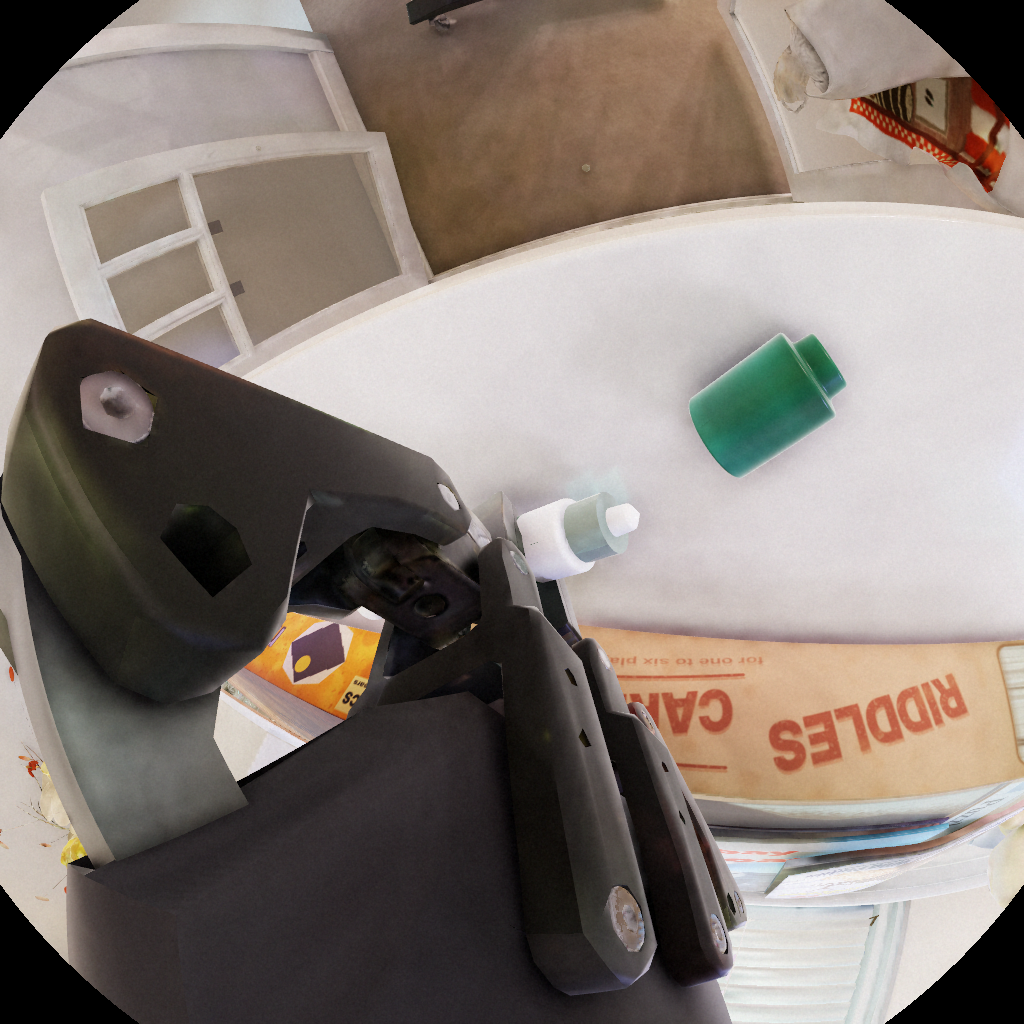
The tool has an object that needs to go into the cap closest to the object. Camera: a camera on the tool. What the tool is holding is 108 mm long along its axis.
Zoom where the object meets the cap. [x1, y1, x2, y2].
[490, 350, 810, 670]
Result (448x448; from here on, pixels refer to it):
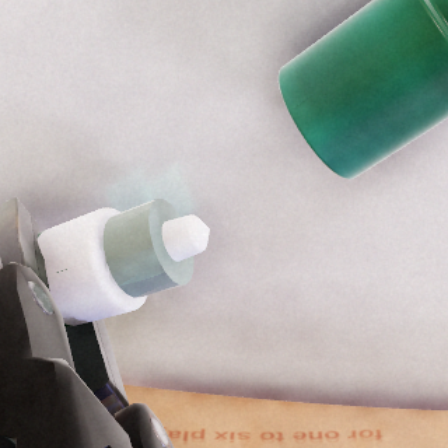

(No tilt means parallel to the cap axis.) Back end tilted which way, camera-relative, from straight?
Toward the camera.

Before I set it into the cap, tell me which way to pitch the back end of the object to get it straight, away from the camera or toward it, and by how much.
Away from the camera by 9°

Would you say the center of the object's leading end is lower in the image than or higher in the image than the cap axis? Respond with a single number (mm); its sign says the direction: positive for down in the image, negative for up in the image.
+5

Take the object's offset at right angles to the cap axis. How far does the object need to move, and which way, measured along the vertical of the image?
5 mm toward the top

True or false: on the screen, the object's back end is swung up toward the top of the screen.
True

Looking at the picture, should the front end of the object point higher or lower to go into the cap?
higher

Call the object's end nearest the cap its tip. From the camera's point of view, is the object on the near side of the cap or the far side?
The near side.

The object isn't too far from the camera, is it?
No, it isn't.

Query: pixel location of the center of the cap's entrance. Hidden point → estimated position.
[317, 122]

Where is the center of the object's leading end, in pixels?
[209, 228]

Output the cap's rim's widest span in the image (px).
121

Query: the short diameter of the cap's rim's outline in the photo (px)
35

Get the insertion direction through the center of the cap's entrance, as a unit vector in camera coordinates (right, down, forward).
[0.55, -0.44, -0.71]

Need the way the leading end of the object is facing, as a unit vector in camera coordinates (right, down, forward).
[0.74, -0.29, -0.60]

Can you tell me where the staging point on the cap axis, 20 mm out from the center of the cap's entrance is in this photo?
[216, 189]

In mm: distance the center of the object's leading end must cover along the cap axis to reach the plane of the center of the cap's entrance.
23 mm

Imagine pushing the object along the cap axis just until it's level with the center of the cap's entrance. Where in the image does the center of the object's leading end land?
[329, 155]

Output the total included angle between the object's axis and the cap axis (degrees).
15
